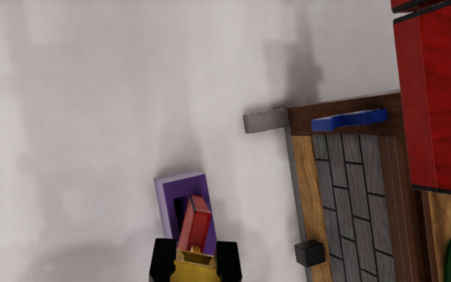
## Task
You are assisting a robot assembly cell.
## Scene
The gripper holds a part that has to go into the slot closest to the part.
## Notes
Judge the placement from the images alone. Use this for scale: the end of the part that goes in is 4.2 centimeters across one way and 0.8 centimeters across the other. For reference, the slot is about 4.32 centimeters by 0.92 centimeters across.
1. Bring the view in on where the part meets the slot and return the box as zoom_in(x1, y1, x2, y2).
zoom_in(150, 112, 320, 282)
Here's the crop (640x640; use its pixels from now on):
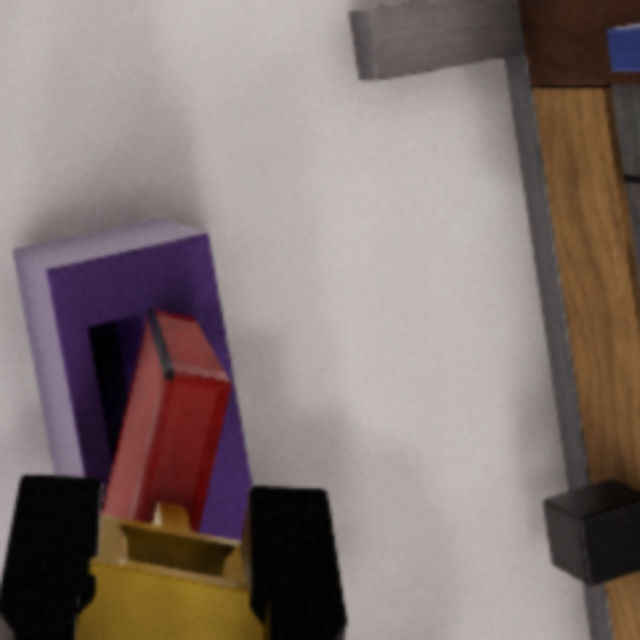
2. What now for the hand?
Tilt the part's back end 13.3° right and 2.4° down in the image, pivoting on its leading end. Roll it 23.6° counterclockwise, as seen from its back end. Shift the part 2.3 mm down in the image. Then slide it straight in.
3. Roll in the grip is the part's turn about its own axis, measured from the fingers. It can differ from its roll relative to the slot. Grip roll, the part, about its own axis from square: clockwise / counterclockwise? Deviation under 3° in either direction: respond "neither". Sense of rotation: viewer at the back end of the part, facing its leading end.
Clockwise
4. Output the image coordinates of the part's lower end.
[143, 437]
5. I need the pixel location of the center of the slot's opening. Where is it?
[137, 446]
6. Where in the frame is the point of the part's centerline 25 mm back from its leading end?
[148, 472]
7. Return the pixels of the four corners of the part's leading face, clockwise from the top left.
[148, 307], [195, 317], [138, 569], [90, 560]
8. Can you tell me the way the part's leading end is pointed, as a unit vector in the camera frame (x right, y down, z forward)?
[-0.13, 0.03, 0.99]
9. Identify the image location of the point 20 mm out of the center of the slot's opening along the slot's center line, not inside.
[170, 477]
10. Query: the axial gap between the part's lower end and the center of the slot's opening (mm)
3.4 mm
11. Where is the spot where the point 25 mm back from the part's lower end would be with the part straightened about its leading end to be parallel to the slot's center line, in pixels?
[187, 476]
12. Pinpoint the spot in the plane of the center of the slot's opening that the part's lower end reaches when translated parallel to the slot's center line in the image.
[138, 433]
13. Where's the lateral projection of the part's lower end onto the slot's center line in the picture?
[142, 451]
